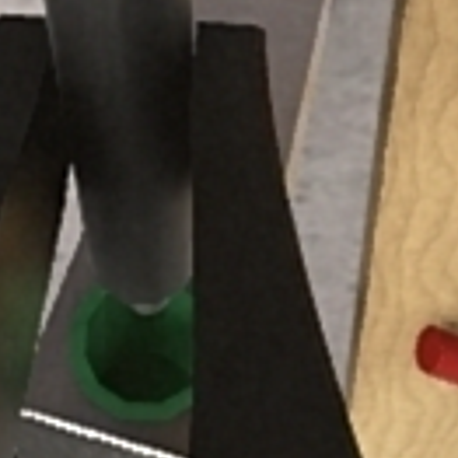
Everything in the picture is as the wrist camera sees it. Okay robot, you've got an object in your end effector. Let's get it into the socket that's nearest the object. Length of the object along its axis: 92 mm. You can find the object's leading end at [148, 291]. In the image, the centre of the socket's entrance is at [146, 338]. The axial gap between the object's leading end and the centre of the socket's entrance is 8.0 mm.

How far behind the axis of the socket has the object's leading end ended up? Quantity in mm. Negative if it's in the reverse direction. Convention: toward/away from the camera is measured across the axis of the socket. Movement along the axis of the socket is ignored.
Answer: 2

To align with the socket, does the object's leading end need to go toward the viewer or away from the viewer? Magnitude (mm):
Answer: 2 mm toward

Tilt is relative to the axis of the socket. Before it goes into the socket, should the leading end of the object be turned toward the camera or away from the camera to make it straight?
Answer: toward

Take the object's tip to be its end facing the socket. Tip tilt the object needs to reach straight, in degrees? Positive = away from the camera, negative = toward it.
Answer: -6°

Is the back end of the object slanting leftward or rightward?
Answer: It slants leftward.

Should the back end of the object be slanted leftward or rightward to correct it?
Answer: It should be slanted rightward.

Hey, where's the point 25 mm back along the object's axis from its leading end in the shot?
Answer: [139, 193]

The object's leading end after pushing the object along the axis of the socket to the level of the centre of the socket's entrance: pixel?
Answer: [148, 324]
